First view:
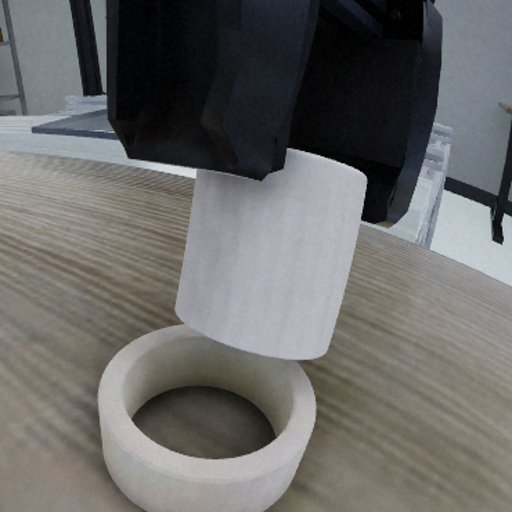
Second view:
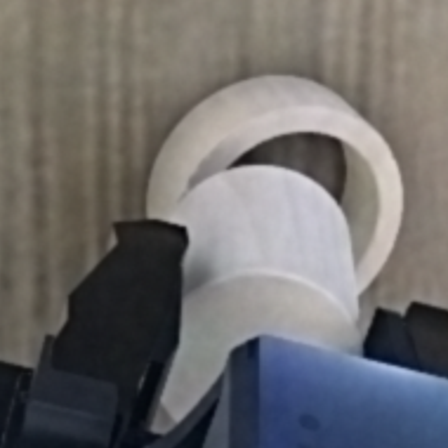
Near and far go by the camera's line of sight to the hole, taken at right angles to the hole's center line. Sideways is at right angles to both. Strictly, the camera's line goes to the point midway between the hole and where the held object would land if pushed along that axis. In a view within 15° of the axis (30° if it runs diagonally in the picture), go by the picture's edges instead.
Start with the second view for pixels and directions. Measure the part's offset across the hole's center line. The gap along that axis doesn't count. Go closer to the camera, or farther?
Farther.
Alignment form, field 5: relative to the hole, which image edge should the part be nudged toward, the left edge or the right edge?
Right edge
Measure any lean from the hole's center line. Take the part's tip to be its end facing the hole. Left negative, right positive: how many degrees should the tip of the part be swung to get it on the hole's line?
-17.3°
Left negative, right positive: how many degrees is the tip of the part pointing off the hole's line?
17.3°
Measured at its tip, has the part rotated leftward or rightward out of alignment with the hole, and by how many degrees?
Rightward, 17.3°
